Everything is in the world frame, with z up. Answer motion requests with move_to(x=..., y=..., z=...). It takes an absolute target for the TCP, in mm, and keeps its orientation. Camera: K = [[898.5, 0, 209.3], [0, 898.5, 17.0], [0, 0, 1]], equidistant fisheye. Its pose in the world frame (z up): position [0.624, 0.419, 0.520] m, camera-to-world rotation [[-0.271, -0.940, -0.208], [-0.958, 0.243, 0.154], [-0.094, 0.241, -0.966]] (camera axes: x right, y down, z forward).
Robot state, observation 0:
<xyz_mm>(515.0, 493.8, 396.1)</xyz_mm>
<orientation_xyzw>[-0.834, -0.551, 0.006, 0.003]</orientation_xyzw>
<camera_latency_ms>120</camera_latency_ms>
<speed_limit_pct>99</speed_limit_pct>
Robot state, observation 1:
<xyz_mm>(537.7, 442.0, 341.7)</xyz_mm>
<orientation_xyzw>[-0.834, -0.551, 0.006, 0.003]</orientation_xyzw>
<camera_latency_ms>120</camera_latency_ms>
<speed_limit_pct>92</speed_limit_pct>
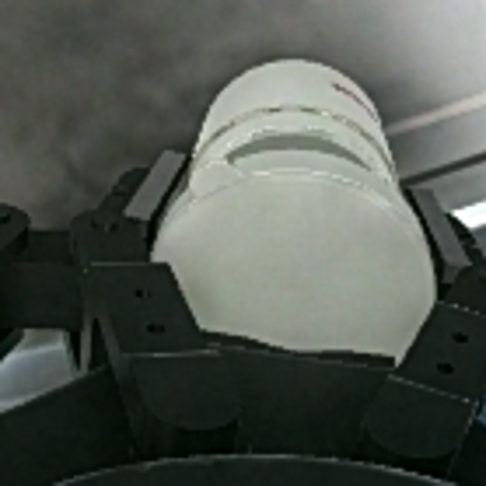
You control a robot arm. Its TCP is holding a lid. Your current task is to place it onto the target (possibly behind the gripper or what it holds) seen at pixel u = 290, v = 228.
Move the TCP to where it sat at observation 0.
move_to(x=515.0, y=493.8, z=396.1)
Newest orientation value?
[-0.834, -0.551, 0.006, 0.003]
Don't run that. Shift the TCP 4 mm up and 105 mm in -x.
move_to(x=432.7, y=442.0, z=345.7)
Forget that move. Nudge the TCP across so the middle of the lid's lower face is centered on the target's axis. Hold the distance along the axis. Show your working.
Now at (537.7, 442.0, 341.7)
Move by (2.0, -0.3, 0.0)
x: 537.7 + 2.0 = 539.7
y: 442.0 - 0.3 = 441.7
z: 341.7 + 0.0 = 341.7
Answer: move_to(x=539.7, y=441.7, z=341.7)
